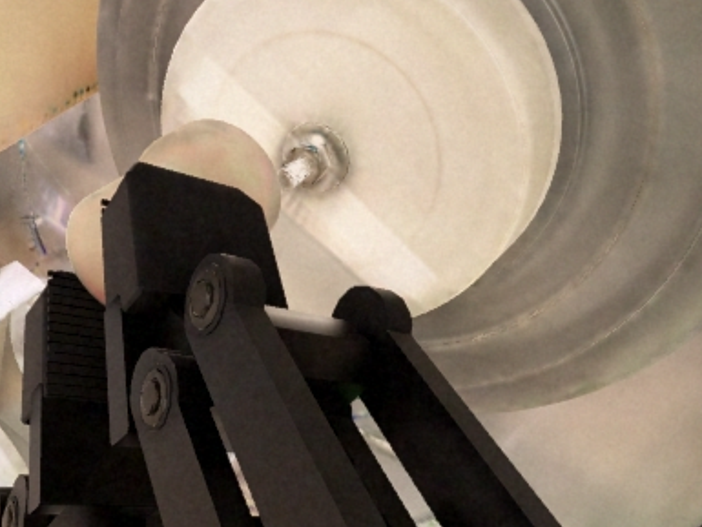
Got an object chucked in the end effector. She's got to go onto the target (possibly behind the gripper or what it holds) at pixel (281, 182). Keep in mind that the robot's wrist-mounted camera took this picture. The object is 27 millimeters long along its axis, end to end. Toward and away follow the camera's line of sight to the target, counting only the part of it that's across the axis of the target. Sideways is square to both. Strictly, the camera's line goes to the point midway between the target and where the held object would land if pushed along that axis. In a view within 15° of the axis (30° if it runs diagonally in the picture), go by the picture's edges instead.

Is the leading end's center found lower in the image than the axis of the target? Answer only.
No
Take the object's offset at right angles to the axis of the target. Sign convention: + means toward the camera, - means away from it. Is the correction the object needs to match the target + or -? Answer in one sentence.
The correction is -.
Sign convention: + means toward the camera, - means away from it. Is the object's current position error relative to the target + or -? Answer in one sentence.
The error is +.
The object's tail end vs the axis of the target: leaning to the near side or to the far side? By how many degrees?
Near side, 1°
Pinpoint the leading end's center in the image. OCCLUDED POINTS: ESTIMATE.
[218, 185]
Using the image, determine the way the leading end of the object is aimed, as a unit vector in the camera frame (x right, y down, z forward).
[0.50, -0.41, 0.76]
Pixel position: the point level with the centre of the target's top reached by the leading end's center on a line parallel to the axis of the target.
[298, 134]
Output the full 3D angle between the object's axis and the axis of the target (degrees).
2°
